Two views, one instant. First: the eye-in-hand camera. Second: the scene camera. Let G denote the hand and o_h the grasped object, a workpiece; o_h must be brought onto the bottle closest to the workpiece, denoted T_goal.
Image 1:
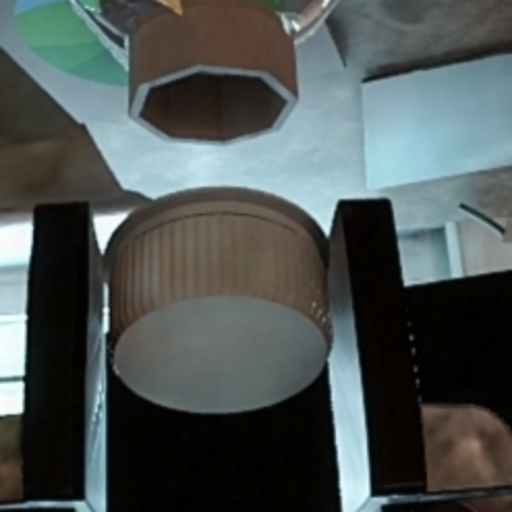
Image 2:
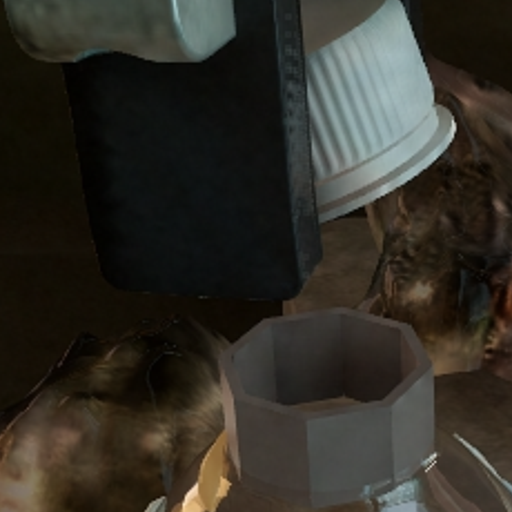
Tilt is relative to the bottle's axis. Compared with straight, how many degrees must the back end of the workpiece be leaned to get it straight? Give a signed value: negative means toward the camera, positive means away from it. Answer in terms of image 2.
-7°
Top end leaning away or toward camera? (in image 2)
away
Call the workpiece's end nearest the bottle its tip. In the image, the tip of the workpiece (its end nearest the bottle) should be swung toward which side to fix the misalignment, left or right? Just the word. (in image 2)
left
